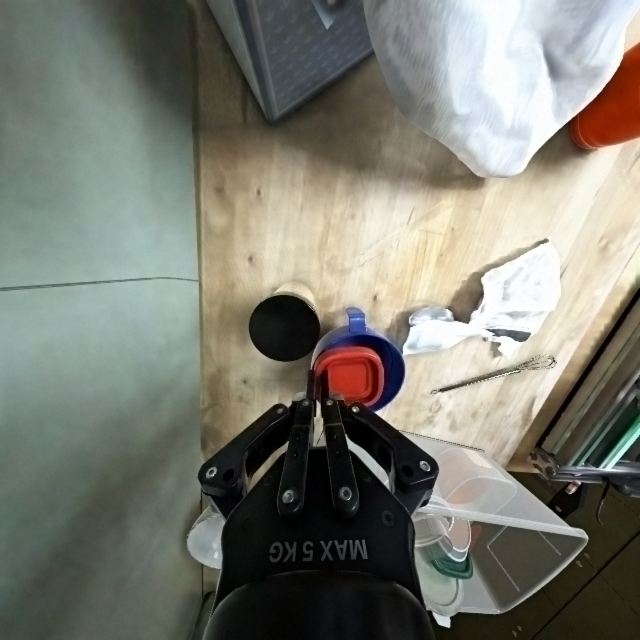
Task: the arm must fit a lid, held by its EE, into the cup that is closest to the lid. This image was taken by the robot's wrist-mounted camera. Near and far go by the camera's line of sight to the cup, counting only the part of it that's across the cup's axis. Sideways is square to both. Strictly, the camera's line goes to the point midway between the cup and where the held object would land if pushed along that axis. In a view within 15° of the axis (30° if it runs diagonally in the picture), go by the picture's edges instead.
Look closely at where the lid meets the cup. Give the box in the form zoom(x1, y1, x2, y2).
zoom(220, 270, 440, 490)
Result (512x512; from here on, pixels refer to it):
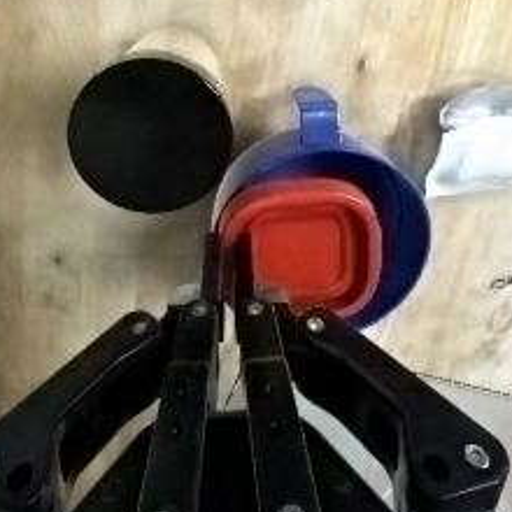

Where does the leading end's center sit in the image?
(294, 251)

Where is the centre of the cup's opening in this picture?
(322, 252)

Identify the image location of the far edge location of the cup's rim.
(352, 331)

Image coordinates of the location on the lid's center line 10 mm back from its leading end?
(298, 266)

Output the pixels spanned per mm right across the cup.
2.1

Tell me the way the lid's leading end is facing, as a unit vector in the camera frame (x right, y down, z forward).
[-0.02, -0.34, 0.94]

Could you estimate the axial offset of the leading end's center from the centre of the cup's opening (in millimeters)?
14 mm

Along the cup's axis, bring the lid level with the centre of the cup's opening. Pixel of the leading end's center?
(288, 233)

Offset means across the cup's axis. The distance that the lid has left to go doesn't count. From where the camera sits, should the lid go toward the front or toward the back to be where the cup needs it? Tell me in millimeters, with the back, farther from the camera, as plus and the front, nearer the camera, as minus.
+16 mm

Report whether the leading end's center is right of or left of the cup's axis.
Left

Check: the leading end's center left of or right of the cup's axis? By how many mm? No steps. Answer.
Left, 12 mm

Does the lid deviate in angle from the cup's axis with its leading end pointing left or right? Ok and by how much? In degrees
Right, 4 degrees

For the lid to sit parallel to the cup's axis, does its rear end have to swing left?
No
